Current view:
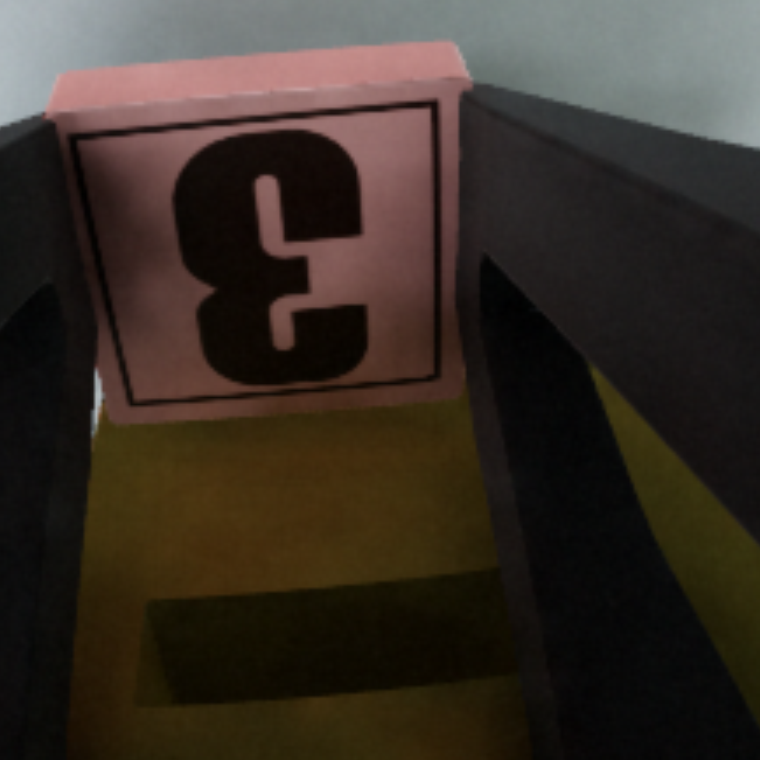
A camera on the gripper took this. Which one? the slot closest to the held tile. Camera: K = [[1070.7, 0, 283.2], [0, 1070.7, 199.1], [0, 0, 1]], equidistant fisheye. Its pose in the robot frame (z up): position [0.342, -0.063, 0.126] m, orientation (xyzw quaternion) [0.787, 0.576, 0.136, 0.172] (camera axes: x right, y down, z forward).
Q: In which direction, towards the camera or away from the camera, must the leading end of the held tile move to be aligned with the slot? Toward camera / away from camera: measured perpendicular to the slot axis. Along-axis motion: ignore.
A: Towards
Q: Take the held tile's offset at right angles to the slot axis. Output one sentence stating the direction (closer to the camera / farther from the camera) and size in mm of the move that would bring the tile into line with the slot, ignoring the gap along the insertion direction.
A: Move it 22 mm closer to the camera.
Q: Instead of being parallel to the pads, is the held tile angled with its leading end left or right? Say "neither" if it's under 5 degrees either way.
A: neither
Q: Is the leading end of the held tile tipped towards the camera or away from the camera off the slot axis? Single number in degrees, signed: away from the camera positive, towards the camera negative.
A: 8
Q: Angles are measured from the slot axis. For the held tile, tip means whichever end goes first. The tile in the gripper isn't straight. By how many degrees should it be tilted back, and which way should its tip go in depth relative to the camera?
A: 8°, tip toward the camera
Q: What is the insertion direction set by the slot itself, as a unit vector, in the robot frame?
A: [0.98, -0.19, 0.00]
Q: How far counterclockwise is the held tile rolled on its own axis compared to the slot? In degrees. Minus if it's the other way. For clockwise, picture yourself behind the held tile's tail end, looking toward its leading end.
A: 1
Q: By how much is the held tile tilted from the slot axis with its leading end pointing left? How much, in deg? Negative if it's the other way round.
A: 2
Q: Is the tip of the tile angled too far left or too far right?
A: Too far left
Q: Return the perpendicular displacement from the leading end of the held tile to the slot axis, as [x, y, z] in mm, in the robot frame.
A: [0.9, 4.8, 21.9]
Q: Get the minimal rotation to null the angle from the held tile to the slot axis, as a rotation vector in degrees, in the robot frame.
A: [-1, -7, 2]
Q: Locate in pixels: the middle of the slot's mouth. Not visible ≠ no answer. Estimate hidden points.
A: (367, 635)
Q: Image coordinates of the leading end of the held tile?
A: (284, 388)
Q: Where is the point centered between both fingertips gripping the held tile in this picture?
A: (266, 173)
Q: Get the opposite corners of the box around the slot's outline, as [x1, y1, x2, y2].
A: [133, 556, 610, 707]
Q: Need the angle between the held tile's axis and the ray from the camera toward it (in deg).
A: 47 degrees
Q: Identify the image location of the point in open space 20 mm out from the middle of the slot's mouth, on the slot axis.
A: (347, 427)
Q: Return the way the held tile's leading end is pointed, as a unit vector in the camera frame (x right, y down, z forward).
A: [0.07, 0.84, 0.54]
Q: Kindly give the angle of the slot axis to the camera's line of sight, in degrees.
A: 41 degrees
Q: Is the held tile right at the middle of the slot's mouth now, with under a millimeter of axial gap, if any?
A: No
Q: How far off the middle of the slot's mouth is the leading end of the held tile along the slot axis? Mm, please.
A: 8 mm
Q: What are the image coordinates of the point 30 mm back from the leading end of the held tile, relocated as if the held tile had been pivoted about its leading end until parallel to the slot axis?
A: (240, 54)
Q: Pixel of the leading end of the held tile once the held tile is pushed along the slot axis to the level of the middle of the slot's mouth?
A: (294, 459)
